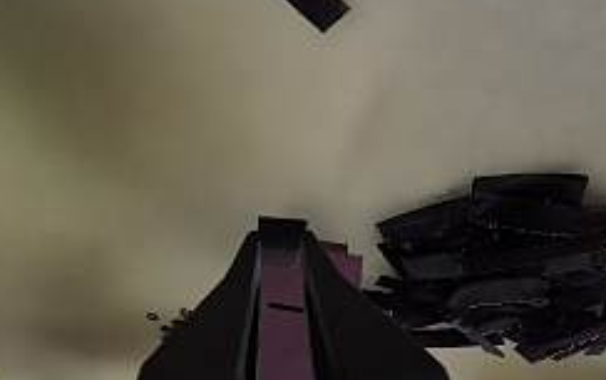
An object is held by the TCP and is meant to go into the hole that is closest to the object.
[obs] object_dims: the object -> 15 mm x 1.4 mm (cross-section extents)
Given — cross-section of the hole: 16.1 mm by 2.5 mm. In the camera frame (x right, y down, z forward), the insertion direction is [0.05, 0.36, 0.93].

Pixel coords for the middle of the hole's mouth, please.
(287, 308)
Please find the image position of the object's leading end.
(274, 266)
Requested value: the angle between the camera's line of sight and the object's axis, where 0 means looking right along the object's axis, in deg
14 deg
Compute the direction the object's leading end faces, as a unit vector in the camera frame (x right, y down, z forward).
[0.05, 0.38, 0.92]
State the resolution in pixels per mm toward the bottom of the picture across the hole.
2.3
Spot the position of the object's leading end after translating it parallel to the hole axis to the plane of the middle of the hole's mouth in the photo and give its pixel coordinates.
(272, 277)
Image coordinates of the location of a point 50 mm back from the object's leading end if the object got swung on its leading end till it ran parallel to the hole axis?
(280, 231)
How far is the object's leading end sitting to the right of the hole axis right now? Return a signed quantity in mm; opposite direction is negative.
-6.1
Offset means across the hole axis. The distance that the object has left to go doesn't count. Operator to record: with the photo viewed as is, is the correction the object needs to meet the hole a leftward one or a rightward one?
Rightward
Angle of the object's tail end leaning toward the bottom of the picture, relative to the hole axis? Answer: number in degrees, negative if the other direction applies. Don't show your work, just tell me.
-1
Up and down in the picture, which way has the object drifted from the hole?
Up
